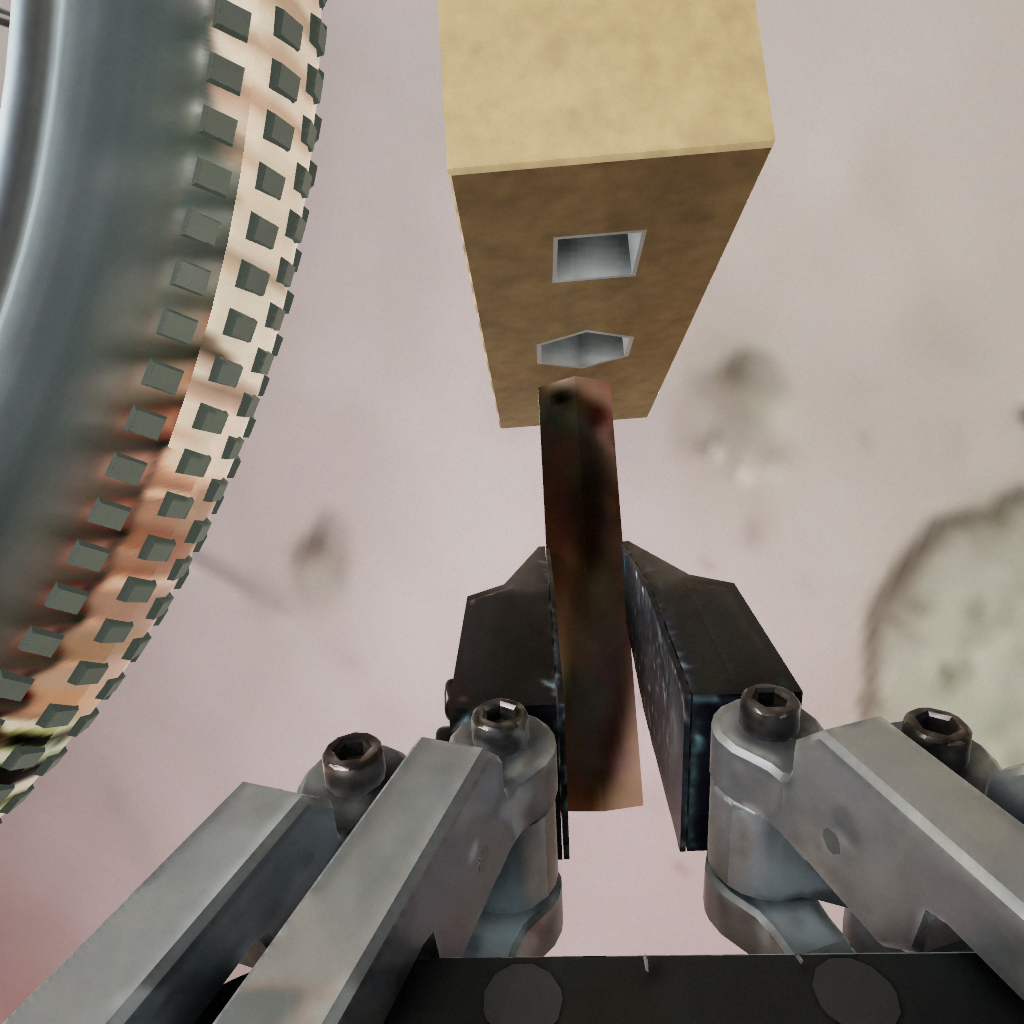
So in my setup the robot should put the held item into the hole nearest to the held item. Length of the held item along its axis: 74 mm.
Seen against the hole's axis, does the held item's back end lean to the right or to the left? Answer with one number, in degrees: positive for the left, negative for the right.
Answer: -1
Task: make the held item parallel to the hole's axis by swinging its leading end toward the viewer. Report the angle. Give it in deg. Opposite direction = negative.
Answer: 5
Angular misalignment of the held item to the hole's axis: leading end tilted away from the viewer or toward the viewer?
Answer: away
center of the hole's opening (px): [583, 350]
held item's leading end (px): [573, 392]
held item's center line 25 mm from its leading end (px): [586, 518]
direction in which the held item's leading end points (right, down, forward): [-0.07, -0.96, 0.26]
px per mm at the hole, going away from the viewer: 2.0
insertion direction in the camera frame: [-0.07, -0.98, 0.18]
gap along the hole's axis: 8 mm
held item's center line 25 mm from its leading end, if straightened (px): [584, 520]
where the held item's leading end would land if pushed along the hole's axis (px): [569, 352]
